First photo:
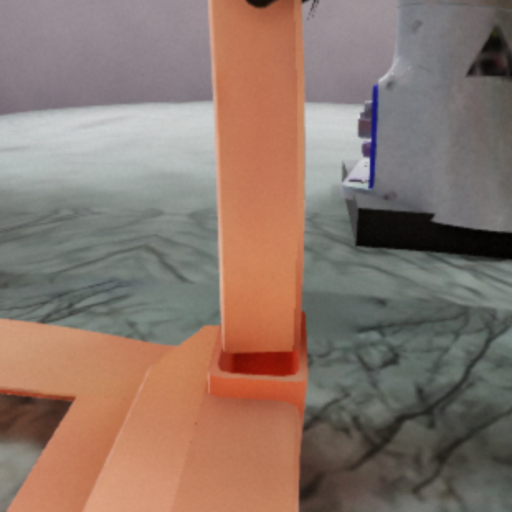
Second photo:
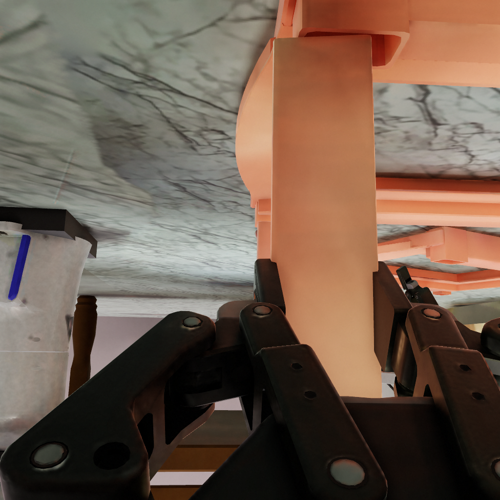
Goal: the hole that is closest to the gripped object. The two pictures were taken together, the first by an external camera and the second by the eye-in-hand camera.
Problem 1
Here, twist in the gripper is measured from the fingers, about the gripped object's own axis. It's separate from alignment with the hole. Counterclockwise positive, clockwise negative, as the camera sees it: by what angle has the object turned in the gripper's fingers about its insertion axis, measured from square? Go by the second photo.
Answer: 8°
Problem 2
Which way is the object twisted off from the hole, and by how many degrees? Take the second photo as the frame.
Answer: Counterclockwise, 8°
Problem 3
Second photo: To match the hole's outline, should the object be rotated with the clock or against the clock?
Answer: with
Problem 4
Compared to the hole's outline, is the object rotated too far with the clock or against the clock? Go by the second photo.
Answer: against
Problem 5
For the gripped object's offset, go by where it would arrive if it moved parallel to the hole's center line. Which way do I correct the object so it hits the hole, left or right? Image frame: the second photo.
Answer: right
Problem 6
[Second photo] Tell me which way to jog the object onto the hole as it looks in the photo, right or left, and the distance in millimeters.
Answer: Right, 10 millimeters
